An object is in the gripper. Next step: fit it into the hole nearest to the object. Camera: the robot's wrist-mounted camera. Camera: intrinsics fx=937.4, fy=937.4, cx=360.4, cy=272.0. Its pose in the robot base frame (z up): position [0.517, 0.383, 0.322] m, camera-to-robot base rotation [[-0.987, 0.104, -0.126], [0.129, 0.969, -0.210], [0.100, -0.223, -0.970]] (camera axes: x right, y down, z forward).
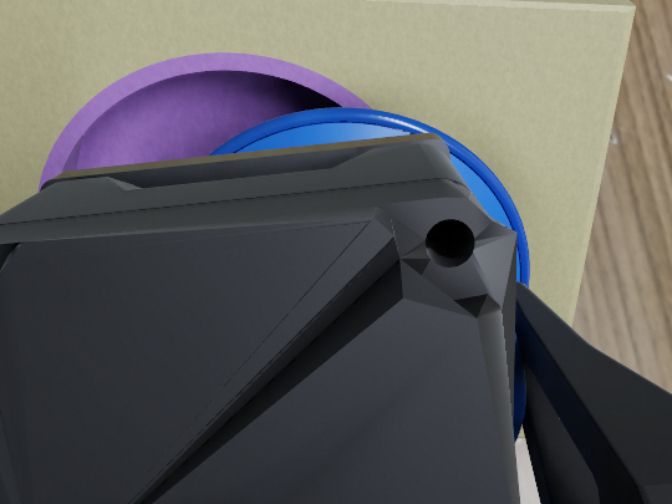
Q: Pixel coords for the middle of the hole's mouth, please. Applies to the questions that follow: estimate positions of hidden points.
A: [236, 244]
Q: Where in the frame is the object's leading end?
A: [341, 282]
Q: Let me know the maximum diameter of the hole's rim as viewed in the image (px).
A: 364
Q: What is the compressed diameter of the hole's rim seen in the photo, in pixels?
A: 314
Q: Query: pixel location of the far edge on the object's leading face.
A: [326, 426]
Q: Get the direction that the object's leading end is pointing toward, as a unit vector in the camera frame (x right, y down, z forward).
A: [-0.04, -0.51, 0.86]
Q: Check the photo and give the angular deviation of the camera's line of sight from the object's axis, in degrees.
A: 32
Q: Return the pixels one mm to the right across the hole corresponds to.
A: 4.3
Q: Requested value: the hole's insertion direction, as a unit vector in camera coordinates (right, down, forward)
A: [-0.03, -0.51, 0.86]
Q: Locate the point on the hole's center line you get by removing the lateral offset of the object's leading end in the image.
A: [230, 277]
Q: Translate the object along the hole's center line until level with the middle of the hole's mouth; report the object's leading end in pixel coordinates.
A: [340, 248]
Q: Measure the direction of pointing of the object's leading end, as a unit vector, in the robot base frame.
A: [-0.13, -0.68, -0.72]
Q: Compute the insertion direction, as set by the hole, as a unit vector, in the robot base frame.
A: [-0.13, -0.68, -0.72]
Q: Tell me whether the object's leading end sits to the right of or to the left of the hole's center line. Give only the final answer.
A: right
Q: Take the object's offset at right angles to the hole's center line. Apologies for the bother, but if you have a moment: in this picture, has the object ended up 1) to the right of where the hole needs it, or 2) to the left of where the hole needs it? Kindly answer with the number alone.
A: 1
